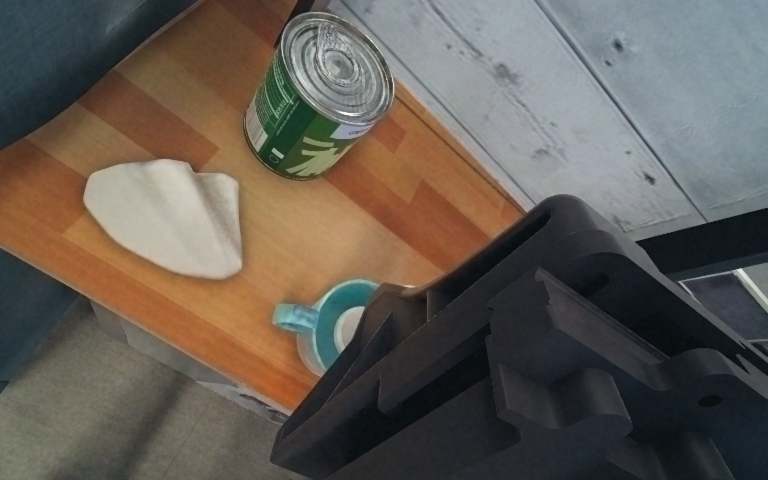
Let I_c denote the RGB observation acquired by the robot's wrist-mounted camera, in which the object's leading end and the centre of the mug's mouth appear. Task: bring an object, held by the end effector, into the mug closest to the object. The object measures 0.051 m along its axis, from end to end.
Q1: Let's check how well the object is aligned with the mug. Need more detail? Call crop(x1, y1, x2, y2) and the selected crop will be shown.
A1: crop(210, 210, 450, 450)
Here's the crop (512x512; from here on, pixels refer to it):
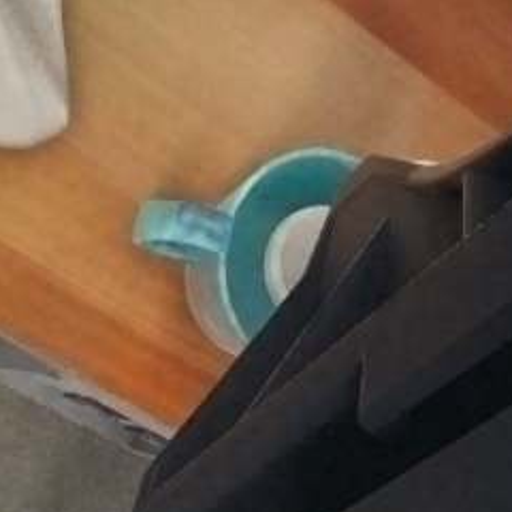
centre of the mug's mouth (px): x=328, y=262
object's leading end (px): x=318, y=268
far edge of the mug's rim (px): x=415, y=248
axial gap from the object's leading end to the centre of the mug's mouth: 3.5 mm
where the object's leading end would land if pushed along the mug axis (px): x=311, y=269
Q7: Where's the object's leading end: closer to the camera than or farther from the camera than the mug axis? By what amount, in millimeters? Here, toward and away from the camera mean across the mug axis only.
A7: 5.0 mm closer
